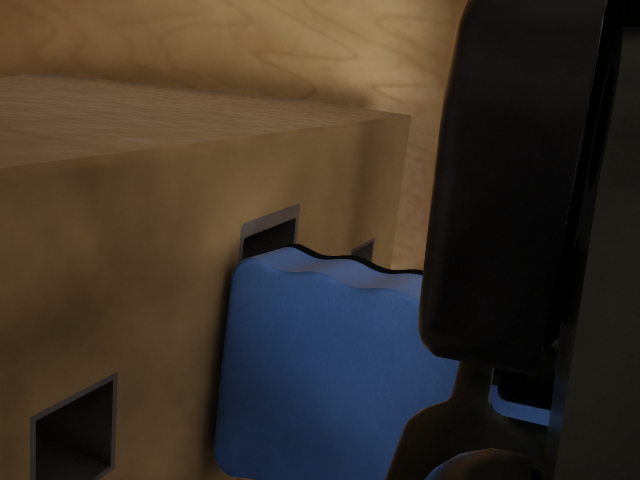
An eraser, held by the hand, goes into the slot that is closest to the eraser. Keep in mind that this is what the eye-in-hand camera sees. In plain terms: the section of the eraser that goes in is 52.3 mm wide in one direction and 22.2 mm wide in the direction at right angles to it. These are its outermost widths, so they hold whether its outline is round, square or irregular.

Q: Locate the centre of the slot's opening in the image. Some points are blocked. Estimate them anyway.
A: (262, 332)

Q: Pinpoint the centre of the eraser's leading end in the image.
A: (244, 351)

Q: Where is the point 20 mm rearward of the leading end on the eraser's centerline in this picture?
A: (320, 373)

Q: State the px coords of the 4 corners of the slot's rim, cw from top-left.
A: (244, 236), (296, 217), (277, 410), (227, 451)

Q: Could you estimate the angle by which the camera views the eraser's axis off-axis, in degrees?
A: 64°

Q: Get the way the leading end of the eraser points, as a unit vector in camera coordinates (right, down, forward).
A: [-0.90, -0.19, 0.39]

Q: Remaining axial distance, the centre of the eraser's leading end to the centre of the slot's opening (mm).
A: 2.1 mm

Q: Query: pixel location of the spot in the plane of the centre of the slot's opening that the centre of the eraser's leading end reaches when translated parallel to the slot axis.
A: (236, 349)

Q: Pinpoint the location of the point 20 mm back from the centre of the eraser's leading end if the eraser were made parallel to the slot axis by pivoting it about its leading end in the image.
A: (319, 375)

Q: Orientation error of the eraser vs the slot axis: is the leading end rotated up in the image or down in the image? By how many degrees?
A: down, 1°

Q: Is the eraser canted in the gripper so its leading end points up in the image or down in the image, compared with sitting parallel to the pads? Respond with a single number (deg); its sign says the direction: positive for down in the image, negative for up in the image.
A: -1

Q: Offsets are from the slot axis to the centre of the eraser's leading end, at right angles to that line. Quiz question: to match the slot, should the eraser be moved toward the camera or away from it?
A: Away from it

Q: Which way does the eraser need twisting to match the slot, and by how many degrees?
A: Counterclockwise, 5°

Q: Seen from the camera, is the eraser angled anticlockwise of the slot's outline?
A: No

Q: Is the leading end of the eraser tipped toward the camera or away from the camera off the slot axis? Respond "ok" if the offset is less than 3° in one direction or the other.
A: ok
